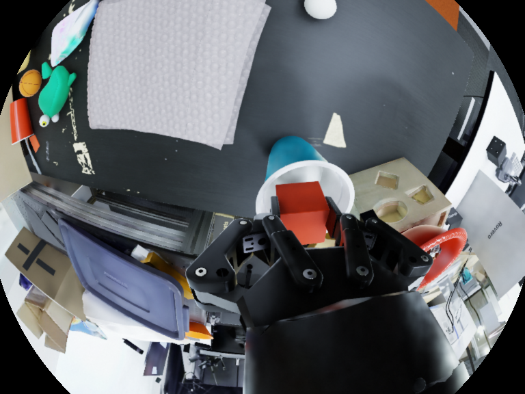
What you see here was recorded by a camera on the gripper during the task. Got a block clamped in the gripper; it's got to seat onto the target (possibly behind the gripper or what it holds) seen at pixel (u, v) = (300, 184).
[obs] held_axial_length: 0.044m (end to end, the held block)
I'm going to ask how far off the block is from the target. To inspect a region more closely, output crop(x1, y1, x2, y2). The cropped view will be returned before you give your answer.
crop(250, 160, 350, 260)
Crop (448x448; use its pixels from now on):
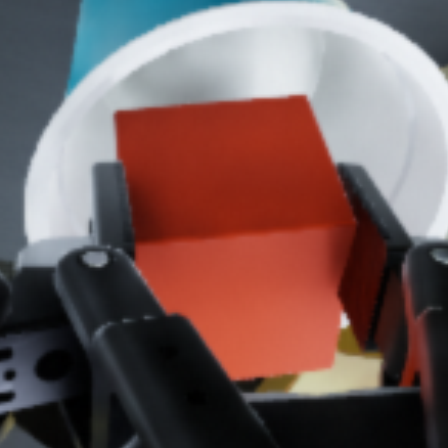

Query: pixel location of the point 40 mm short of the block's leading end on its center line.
[236, 300]

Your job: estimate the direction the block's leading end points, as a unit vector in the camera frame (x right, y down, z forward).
[0.01, -0.61, 0.79]

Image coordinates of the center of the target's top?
[227, 107]

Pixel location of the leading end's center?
[212, 177]

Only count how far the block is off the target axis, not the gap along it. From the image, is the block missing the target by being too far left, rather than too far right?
Yes

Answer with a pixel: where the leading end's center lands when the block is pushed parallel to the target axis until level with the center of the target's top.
[197, 120]

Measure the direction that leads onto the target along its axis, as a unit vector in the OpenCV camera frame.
[-0.01, -0.60, 0.80]

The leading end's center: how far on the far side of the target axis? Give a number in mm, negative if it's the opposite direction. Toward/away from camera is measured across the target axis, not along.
1.2

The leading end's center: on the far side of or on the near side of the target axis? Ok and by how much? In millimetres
far side, 1.2 mm

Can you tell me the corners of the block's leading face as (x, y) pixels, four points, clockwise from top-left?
[112, 108], [307, 92], [296, 236], [126, 252]
